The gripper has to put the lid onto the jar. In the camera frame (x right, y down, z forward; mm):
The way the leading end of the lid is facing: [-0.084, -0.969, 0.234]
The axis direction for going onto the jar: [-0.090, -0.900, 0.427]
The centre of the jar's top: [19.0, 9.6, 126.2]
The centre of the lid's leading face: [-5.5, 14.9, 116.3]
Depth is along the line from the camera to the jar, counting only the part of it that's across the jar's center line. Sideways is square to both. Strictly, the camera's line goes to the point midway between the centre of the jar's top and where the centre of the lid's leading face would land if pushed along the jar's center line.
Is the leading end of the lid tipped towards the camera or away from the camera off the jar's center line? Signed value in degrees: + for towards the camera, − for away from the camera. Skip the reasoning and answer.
11.7

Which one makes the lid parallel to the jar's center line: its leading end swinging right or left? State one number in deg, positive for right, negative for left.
-1.3

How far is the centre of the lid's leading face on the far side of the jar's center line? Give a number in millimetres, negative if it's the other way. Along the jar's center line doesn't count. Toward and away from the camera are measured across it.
-8.8

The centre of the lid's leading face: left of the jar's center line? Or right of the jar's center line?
Left
